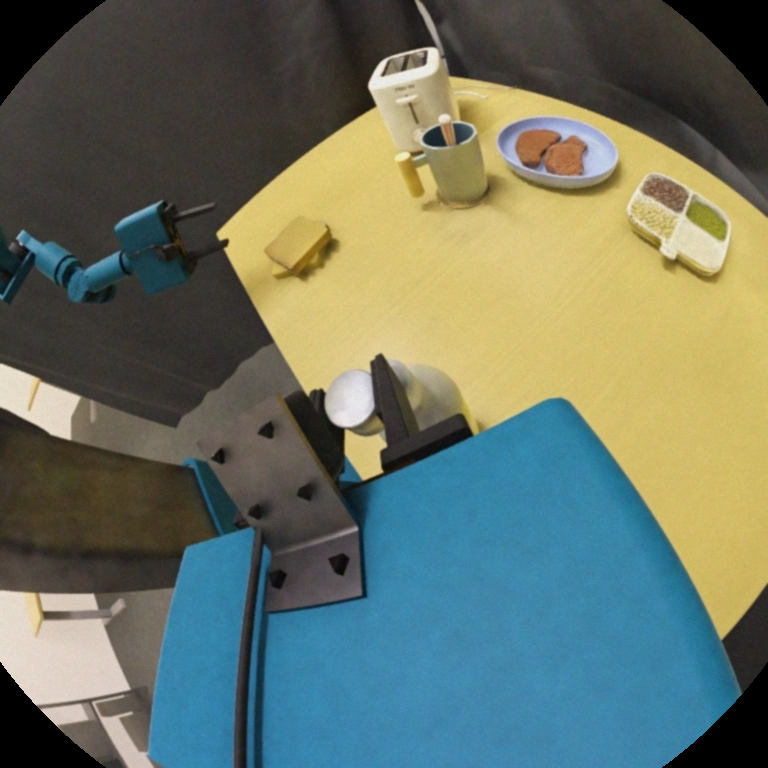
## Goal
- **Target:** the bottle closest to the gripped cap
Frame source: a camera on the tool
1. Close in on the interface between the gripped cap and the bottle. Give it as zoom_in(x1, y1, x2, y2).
zoom_in(290, 340, 450, 500)
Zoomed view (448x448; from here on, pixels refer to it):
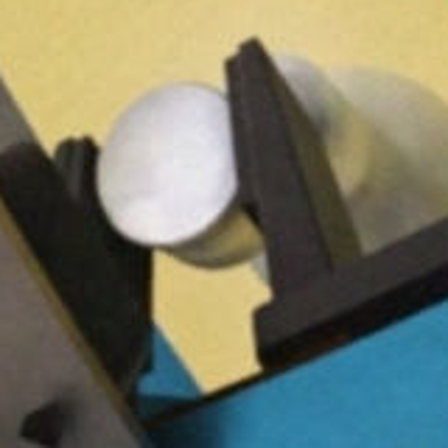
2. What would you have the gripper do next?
Shift the gripped cap 8 mm right and 15 mm up in the image. Then slide it straight on.
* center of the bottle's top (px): [270, 118]
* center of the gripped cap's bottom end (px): [222, 195]
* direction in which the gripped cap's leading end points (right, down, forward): [0.37, 0.33, 0.87]
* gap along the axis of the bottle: 4 mm
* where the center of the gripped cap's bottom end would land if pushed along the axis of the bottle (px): [230, 200]
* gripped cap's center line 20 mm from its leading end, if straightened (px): [174, 167]
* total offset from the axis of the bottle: 17 mm
